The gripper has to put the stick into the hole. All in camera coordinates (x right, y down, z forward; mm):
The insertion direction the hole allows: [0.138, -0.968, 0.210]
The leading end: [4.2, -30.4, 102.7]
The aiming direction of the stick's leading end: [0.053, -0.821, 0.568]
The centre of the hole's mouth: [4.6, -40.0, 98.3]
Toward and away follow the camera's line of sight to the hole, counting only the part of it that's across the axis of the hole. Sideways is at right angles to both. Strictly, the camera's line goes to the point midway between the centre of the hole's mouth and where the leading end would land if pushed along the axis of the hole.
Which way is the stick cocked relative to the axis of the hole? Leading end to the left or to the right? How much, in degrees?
3 degrees left

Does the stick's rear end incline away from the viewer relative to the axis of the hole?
No

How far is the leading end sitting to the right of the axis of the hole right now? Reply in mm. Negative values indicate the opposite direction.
1.0

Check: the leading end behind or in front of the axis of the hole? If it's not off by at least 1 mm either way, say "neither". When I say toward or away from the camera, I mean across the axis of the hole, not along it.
Behind
